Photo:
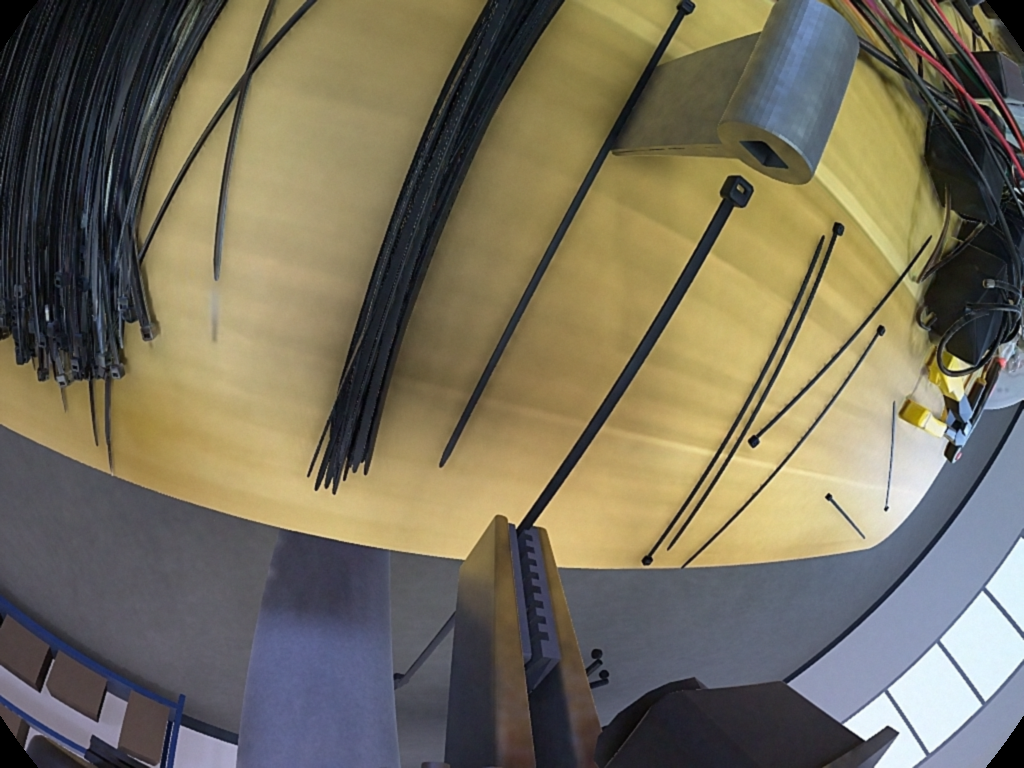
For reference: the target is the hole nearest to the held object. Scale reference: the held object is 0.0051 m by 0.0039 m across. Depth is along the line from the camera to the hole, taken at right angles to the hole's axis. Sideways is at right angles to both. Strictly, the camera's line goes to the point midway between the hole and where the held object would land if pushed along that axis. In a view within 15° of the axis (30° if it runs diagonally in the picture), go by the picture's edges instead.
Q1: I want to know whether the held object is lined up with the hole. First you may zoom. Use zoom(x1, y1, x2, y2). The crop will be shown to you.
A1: zoom(680, 90, 860, 270)
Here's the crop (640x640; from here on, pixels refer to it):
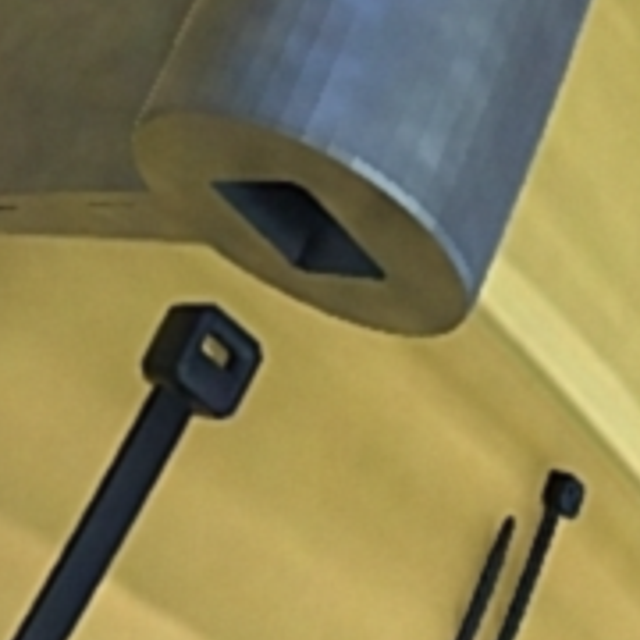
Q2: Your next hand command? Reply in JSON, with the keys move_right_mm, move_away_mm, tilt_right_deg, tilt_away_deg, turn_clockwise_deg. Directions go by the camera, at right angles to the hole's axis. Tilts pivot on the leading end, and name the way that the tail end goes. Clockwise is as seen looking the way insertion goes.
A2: {"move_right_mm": 1.7, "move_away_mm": -3.8, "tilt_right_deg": 2, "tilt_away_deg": 0, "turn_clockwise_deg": 7}
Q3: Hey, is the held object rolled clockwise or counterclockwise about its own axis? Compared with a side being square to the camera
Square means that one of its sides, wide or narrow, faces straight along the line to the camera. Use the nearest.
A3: clockwise
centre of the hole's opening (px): [299, 229]
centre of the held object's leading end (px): [222, 322]
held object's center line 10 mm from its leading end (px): [145, 466]
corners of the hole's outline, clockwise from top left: [204, 179], [299, 181], [392, 281], [298, 271]
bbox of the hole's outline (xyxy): [204, 179, 392, 281]
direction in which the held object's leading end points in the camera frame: [0.46, -0.82, -0.34]
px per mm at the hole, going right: 18.5
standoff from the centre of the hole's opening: 6.1 mm
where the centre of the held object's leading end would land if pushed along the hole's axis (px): [262, 237]
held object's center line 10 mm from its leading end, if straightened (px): [149, 468]
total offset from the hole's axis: 4.2 mm
